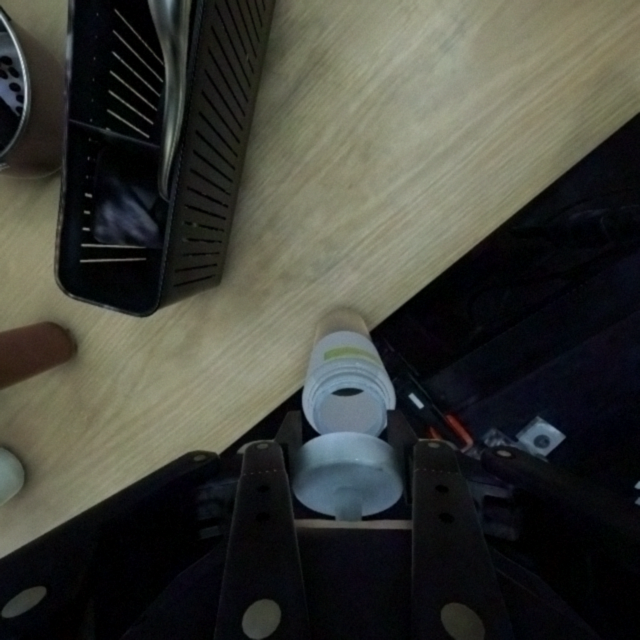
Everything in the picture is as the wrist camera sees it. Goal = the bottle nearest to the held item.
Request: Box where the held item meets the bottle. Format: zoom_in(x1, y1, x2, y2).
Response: zoom_in(230, 360, 430, 560)
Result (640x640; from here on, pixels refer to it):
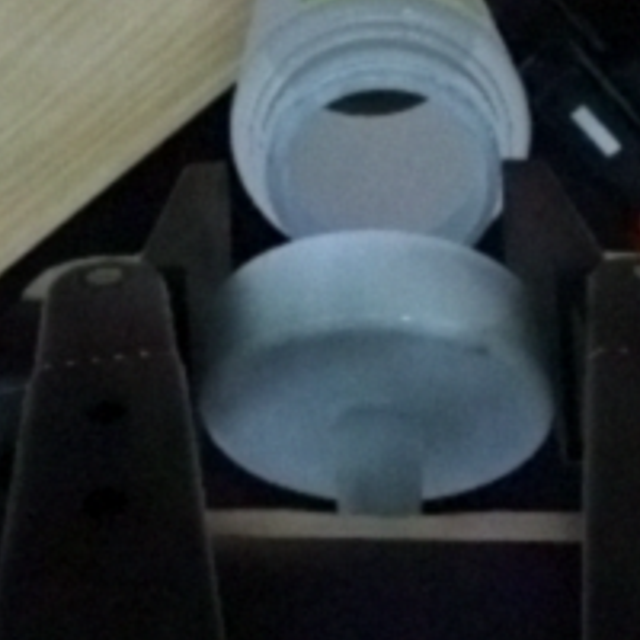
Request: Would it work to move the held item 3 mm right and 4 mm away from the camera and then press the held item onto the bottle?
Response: Not yet. That move goes the wrong way. Tilt the held item's rear end 20 degrees toward the camera, pivoting on its leading end. Shift the held item 3 mm right and 4 mm toward the camera. Then push it straight on.
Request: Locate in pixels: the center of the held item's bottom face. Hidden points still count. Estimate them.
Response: [371, 331]
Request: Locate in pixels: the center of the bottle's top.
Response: [384, 183]
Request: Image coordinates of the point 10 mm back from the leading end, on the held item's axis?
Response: [375, 417]
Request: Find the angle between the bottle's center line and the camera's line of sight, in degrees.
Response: 32 degrees
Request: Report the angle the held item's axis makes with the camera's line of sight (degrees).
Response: 59 degrees
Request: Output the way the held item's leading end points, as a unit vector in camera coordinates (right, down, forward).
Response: [0.04, -0.54, 0.84]
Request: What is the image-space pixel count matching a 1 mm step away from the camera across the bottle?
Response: 6.1
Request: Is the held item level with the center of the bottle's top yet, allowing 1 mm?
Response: no
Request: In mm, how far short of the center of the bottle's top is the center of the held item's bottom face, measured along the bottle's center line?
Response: 25 mm
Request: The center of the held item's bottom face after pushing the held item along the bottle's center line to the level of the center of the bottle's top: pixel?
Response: [364, 210]
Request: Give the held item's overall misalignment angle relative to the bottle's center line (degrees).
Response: 20 degrees
